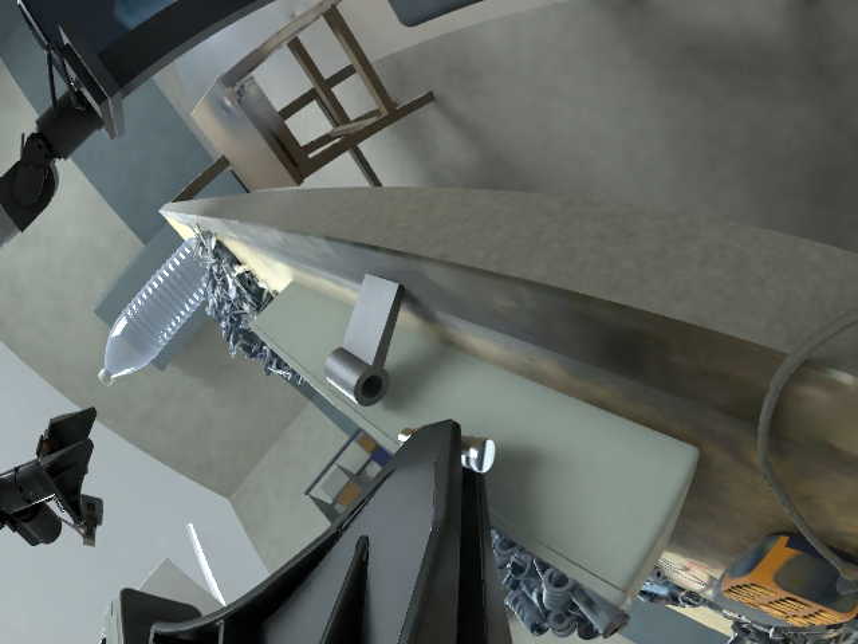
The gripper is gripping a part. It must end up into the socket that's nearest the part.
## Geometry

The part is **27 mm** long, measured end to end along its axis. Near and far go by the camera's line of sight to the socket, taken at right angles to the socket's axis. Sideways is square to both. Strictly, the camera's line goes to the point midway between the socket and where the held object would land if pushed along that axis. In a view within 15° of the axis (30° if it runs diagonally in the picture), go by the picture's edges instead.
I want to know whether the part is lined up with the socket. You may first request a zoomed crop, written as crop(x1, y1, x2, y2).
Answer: crop(230, 300, 490, 560)
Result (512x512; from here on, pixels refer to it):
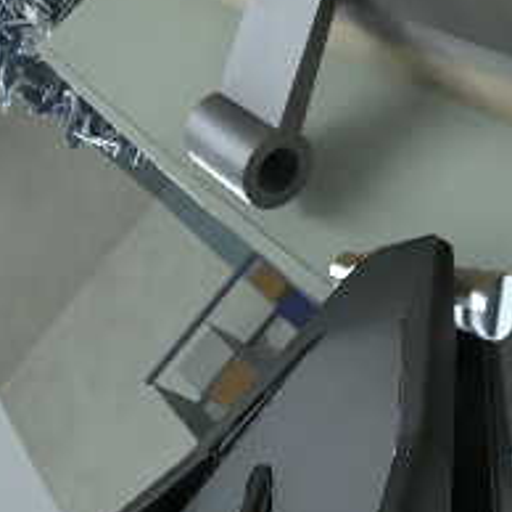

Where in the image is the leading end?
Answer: [342, 272]

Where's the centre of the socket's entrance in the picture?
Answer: [278, 170]

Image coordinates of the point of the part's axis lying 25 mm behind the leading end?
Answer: [491, 304]

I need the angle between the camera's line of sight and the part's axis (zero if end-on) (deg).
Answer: 49 degrees

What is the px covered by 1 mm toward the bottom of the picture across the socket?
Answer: 5.8

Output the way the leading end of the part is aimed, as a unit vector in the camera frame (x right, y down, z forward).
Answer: [-0.78, 0.02, 0.63]

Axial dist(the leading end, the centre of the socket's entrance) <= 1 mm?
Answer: no

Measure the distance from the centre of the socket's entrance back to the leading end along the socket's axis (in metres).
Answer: 0.0268 m

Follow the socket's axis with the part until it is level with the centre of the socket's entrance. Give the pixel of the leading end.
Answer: [240, 194]

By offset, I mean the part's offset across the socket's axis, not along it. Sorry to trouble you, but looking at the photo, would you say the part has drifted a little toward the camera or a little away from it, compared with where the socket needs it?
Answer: toward

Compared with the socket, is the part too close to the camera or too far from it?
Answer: Too close

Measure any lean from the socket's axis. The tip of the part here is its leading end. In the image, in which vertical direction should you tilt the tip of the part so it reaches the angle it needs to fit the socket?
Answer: Up
